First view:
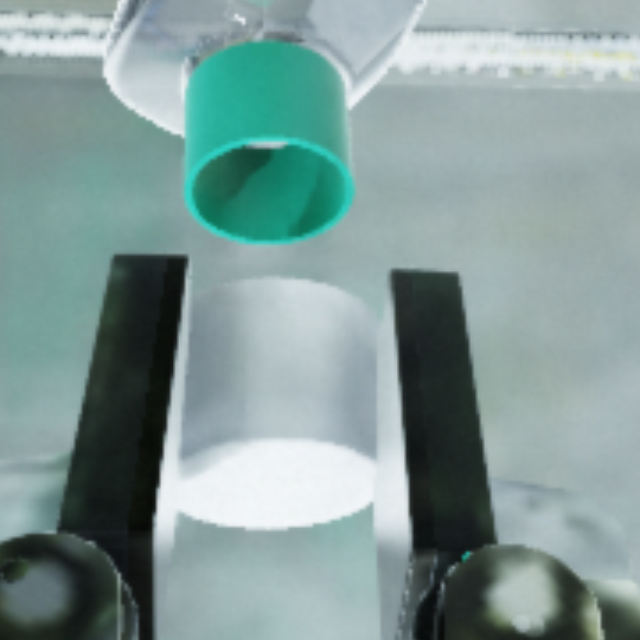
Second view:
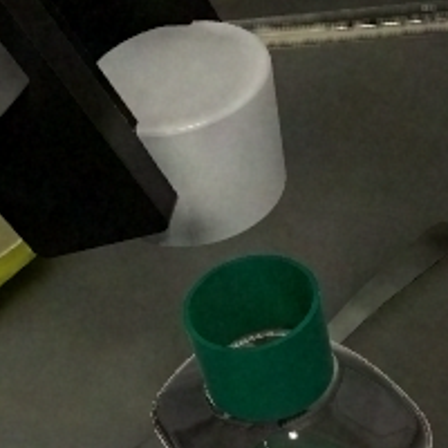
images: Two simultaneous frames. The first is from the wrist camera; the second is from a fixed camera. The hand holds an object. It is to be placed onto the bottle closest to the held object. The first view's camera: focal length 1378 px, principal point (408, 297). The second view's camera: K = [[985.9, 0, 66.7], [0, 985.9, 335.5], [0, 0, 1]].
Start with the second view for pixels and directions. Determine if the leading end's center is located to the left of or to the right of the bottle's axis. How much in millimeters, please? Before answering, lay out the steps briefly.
Leading end at (196, 187), bottle at (249, 301)
Gap along the axis ≈ 22.0 mm
Pushed straight on, it lands at (230, 303)
Its miss has a component of 19.2 px to the left
Scale that way ≈ 6.89 px/mm
Offset = 19.2 / 6.89 = 2.8 mm
So: 2.8 mm left
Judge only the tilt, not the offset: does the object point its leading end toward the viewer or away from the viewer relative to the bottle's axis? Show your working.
Leading end at (196, 187)
10 mm back along its center line: (184, 126)
If it were straight, that would be at (178, 125)
The difference has a component of 1.9 px toward the viewer
At about 4.37 px/mm, that's 1.9 / 4.37 = 0.4 mm
Its tail end leans asin(0.4 / 10) = 2° that way, so its leading end points away from the viewer
So: away
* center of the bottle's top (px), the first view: (269, 193)
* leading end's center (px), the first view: (271, 333)
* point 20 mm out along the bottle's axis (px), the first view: (274, 332)
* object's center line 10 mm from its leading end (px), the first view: (273, 416)
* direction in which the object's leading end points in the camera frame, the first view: [-0.06, -0.86, 0.51]
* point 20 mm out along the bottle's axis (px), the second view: (221, 196)
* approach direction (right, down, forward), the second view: [0.31, 0.68, 0.67]
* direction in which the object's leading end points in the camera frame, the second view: [0.25, 0.66, 0.71]
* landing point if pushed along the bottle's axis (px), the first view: (266, 178)
